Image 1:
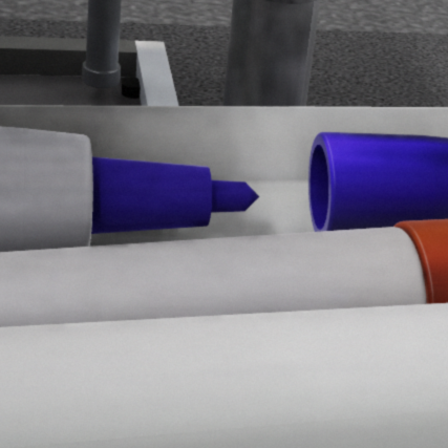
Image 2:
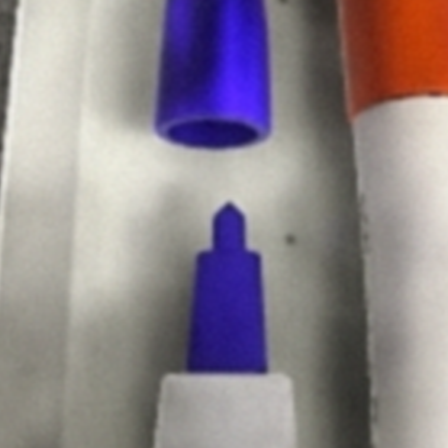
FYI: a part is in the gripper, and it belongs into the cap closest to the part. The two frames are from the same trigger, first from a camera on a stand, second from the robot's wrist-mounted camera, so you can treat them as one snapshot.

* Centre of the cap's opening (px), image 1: (319, 187)
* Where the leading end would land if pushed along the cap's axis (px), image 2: (230, 135)
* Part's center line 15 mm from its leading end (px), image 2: (228, 319)
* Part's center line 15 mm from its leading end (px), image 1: (145, 195)
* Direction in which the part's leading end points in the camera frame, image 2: [0.03, -0.95, 0.32]
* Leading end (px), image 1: (259, 196)
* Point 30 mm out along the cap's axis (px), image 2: (205, 370)
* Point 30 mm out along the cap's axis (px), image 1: (92, 191)
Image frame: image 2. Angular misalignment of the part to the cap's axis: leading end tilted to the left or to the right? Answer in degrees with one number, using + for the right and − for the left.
-1
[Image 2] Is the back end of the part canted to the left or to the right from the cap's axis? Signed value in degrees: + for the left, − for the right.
-1
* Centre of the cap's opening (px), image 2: (212, 134)
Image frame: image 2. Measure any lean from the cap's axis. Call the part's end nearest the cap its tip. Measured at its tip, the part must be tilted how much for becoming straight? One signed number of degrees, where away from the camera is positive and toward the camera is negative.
-2°
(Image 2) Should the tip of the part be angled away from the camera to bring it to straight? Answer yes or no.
no
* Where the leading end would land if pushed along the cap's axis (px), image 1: (322, 195)
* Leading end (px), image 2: (229, 200)
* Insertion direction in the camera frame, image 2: [0.04, -0.96, 0.29]
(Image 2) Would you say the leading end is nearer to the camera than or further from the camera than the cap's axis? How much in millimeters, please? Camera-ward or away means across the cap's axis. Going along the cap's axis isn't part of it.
0 mm
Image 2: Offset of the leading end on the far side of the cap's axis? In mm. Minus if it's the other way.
0
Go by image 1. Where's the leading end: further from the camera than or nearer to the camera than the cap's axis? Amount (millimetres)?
2 mm nearer
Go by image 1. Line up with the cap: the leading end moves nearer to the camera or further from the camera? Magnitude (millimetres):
2 mm further
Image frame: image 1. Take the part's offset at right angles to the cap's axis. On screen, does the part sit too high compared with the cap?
No
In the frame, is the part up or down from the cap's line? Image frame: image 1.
It's down from the line in the frame.
